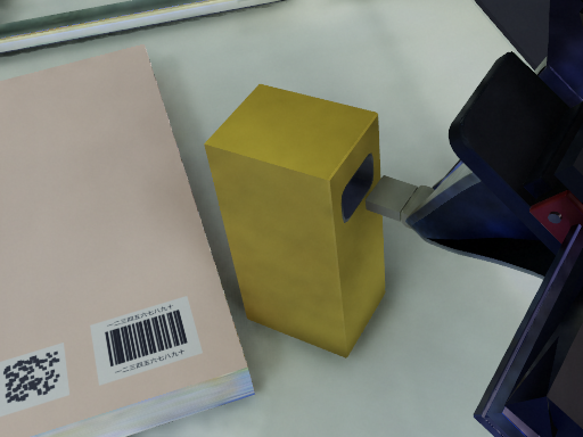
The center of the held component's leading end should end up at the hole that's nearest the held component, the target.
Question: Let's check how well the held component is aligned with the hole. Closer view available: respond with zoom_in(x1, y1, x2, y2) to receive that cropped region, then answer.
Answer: zoom_in(320, 130, 440, 250)
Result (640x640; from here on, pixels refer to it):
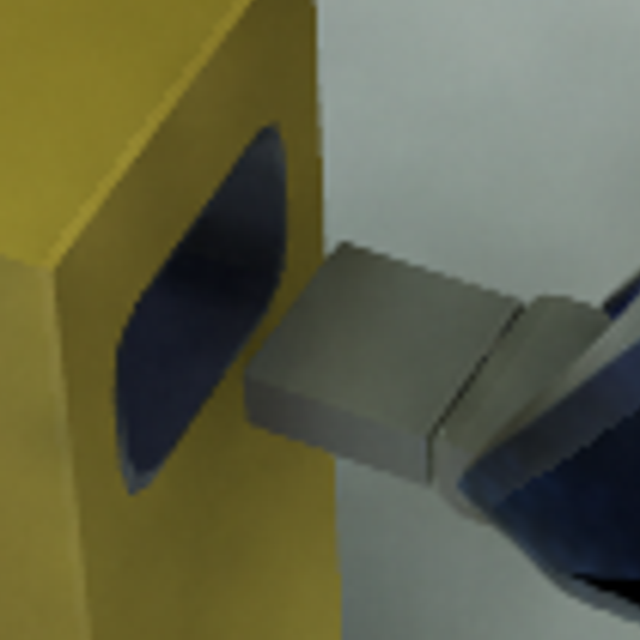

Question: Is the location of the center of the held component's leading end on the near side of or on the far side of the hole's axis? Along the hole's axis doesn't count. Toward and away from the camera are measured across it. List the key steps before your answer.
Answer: Leading end at (291, 330), hole at (204, 308)
Gap along the axis ≈ 2.5 mm
Pushed straight in, it lands at (251, 319)
Its miss has a component of 49.0 px to the far side
Scale that way ≈ 6.05 px/mm
Offset = 49.0 / 6.05 = 8.1 mm
So: far side

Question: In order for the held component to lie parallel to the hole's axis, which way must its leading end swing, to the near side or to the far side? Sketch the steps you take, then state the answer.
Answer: Leading end at (291, 330)
10 mm back along its center line: (447, 383)
If it were straight, that would be at (452, 377)
The difference has a component of 2.9 px to the near side
At about 5.2 px/mm, that's 2.9 / 5.2 = 0.6 mm
Its tail end leans asin(0.6 / 10) = 3° that way, so its leading end points to the far side
So: near side

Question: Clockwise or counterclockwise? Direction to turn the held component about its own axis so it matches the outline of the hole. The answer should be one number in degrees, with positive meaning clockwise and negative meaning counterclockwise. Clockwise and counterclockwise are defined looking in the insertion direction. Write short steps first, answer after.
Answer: Across its leading end, its midline runs from (240, 399) to (341, 263)
Matched to the hole, that would run from (240, 394) to (342, 267)
So it's rolled about 4° counterclockwise
So: +4

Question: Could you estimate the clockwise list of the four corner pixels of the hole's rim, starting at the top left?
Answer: (275, 116), (283, 281), (132, 501), (117, 337)

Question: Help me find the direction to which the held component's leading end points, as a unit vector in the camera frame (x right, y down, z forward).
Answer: [-0.83, -0.32, 0.46]
